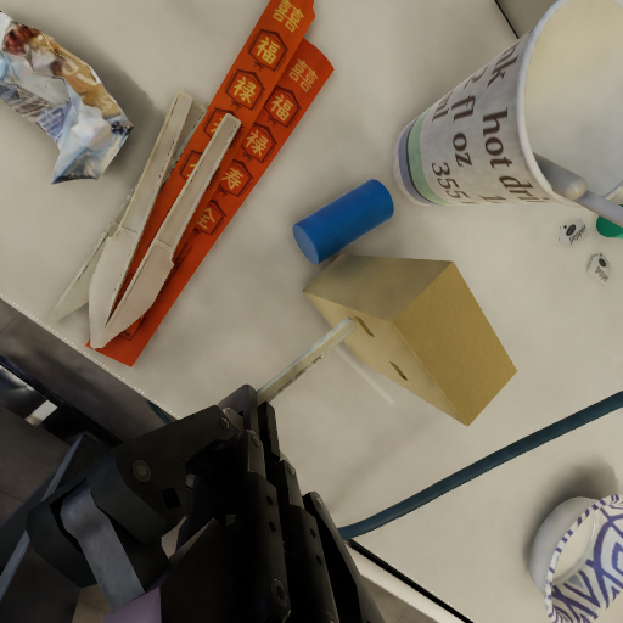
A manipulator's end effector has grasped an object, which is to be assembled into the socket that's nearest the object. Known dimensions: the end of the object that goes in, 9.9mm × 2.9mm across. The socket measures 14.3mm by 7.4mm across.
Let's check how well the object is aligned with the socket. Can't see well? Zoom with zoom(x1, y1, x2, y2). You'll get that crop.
zoom(300, 240, 430, 370)
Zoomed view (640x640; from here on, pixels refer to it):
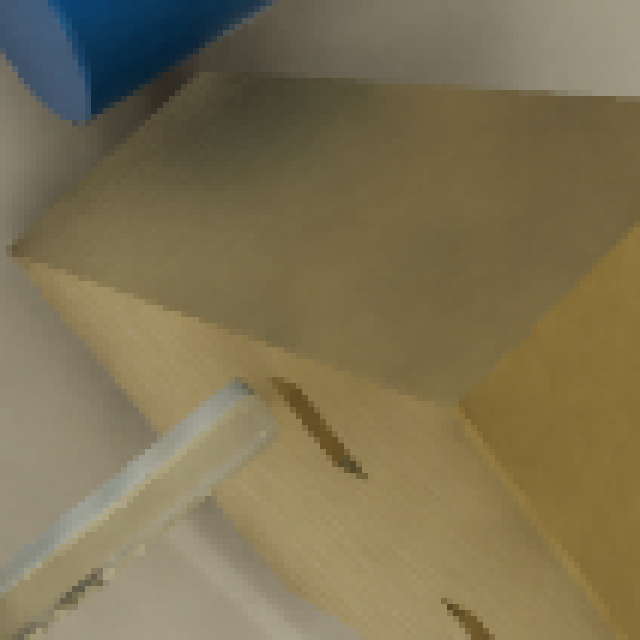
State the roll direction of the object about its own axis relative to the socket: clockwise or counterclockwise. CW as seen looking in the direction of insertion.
Clockwise
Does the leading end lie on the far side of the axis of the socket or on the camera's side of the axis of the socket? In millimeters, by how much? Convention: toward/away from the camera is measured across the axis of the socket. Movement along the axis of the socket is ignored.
Can't tell exactly from this view: somewhere between 2.0 mm to the camera's side and 9.0 mm to the far side. A closer look or another angle would help.
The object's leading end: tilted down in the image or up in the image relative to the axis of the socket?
Down
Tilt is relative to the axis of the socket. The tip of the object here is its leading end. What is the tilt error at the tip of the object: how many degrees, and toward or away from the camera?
10° toward the camera
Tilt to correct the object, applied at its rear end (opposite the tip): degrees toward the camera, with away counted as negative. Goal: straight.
10°
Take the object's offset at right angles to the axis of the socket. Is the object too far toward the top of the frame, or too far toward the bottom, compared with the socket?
Too far toward the top
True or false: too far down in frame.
False
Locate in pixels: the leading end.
[262, 403]
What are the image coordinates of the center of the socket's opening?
[317, 427]
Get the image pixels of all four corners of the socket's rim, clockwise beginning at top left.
[263, 372], [297, 386], [372, 482], [336, 466]
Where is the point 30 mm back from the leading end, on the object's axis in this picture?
[42, 584]
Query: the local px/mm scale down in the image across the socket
9.7
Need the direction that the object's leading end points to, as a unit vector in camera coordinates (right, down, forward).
[0.77, -0.64, -0.02]
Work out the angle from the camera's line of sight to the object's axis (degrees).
87 degrees
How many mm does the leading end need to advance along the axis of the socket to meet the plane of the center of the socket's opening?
2.0 mm
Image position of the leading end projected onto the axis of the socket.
[304, 440]
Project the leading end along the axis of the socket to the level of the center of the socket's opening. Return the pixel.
[275, 390]
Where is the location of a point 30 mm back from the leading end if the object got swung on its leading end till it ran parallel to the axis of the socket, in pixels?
[57, 601]
